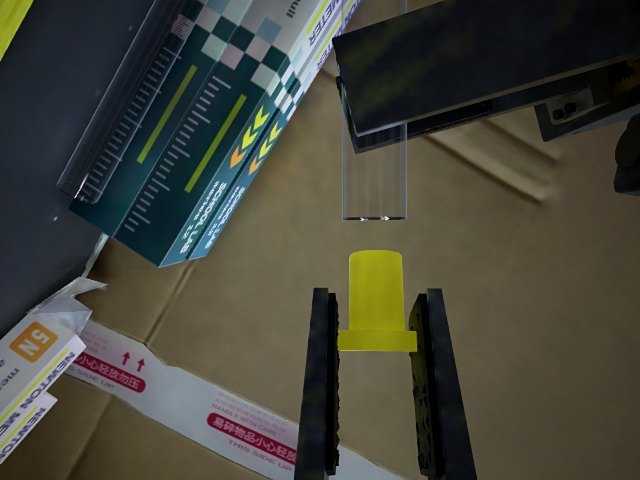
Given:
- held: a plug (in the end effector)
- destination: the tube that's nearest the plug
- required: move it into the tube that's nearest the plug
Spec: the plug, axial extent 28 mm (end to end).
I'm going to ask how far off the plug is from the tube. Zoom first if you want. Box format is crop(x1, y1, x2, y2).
crop(270, 170, 470, 370)
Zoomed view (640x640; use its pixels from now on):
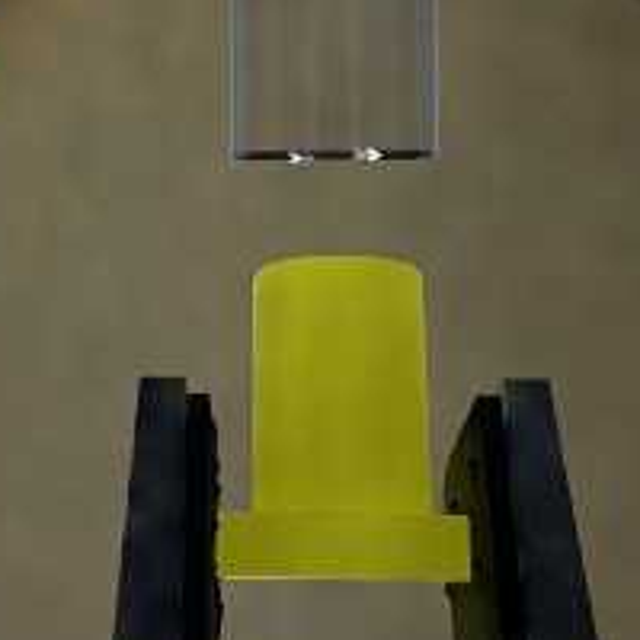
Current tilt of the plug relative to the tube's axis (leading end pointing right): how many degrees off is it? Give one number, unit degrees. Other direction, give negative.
-1
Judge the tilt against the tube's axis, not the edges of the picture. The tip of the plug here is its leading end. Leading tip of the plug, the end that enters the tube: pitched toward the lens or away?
Away
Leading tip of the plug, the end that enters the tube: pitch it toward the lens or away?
Toward the lens
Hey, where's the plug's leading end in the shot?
[337, 273]
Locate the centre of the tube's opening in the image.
[333, 159]
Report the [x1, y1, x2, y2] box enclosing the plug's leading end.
[254, 254, 421, 290]
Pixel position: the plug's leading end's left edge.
[254, 274]
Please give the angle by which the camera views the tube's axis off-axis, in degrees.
89°
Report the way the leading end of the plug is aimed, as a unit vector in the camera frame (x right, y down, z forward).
[0.01, -0.97, 0.26]
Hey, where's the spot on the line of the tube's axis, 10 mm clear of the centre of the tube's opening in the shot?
[333, 267]
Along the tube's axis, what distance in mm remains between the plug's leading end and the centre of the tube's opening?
10.9 mm
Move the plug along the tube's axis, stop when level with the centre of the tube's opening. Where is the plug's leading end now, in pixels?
[337, 160]
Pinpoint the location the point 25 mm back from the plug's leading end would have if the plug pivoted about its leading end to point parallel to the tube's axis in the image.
[337, 530]
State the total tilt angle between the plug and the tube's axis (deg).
17°
